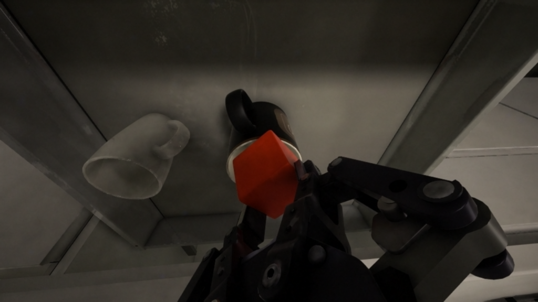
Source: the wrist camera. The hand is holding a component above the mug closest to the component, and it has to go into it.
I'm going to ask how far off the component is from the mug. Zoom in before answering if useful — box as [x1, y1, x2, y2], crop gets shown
[200, 30, 390, 220]
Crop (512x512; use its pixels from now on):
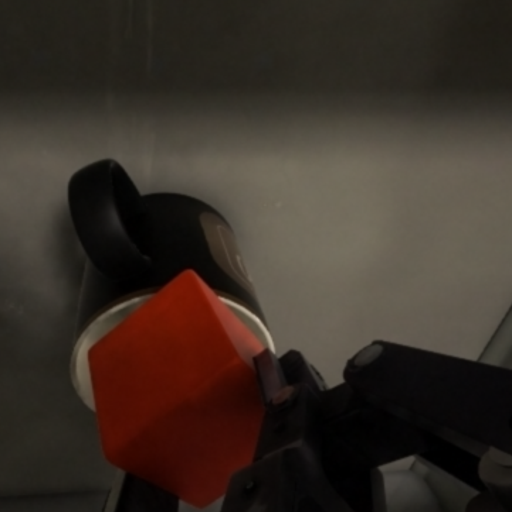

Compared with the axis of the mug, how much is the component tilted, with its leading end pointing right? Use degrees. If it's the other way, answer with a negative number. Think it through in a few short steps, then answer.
Leading end at (177, 344)
30 mm back along its center line: (200, 400)
If it were straight, that would be at (183, 405)
The difference has a component of 16.6 px right
At about 2.99 px/mm, that's 16.6 / 2.99 = 5.6 mm
Its back end leans asin(5.6 / 30) = 11° that way, so its leading end points left
So: -11

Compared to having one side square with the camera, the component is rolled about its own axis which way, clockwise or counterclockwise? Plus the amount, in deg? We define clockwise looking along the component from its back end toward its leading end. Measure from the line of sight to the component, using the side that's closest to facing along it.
Counterclockwise, 21°

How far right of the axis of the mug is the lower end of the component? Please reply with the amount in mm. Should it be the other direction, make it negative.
2.4

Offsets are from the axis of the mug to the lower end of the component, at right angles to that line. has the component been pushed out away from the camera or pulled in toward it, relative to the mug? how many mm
pulled in toward the camera, 28.7 mm

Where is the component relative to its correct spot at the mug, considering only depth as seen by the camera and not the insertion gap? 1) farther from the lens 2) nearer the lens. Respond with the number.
2

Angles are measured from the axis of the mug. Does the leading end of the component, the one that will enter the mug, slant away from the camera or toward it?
away

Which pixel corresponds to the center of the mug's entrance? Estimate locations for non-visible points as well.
(174, 372)

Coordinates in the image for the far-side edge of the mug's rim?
(180, 430)

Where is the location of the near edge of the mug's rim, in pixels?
(166, 296)

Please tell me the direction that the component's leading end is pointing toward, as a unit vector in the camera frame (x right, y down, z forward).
[-0.27, -0.59, 0.76]

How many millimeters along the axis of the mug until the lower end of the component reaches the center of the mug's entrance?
12.7 mm

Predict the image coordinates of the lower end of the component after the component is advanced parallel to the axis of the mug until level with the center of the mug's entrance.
(174, 323)

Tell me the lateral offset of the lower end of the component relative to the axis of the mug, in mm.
28.8 mm
